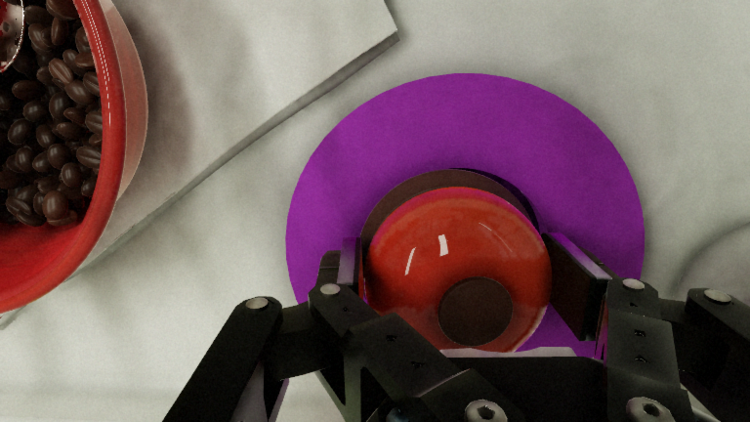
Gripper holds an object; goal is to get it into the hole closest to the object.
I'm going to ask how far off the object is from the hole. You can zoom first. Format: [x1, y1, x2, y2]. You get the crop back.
[290, 50, 630, 390]
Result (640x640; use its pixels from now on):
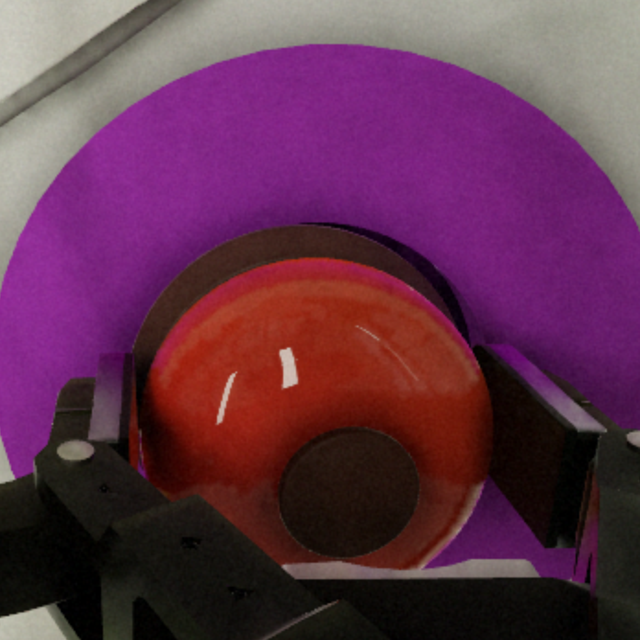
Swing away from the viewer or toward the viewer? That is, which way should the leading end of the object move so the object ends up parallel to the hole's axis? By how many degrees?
Away, 2°
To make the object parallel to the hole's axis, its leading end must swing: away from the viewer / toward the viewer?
Away
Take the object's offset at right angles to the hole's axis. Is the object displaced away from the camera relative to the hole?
No
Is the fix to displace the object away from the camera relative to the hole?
Yes
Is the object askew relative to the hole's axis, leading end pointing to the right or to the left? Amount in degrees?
Left, 8°
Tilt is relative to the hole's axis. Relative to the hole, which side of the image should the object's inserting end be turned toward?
Right
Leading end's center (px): (292, 392)
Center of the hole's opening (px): (313, 391)
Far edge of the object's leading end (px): (317, 540)
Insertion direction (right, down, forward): [0.11, -0.24, 0.96]
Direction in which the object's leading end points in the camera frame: [-0.04, -0.26, 0.97]
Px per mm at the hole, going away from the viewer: 4.4
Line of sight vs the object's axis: 24°
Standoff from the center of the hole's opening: 4 mm
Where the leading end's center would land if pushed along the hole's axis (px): (291, 385)
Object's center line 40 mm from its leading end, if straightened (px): (303, 478)
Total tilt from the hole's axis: 9°
